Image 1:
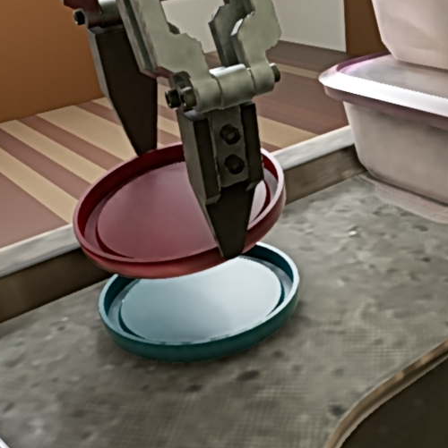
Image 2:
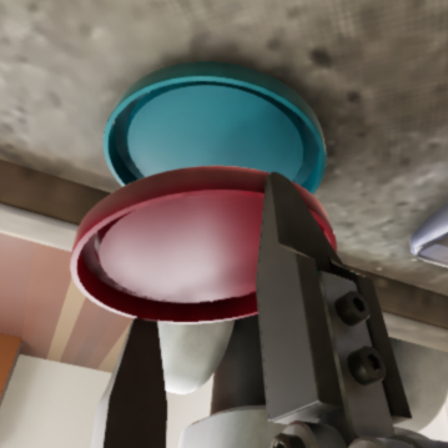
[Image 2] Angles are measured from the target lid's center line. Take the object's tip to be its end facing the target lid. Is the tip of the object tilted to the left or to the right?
The tip is tilted to the left.
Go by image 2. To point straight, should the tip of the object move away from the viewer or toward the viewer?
toward
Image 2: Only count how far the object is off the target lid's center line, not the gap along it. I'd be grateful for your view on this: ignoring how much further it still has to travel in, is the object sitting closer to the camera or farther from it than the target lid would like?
farther
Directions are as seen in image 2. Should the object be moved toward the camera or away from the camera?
toward the camera
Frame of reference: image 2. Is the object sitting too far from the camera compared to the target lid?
Yes
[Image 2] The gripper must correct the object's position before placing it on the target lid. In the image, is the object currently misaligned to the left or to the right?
To the right
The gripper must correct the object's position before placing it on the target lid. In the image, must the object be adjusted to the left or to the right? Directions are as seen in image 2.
To the left
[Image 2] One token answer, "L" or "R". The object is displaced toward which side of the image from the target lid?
R
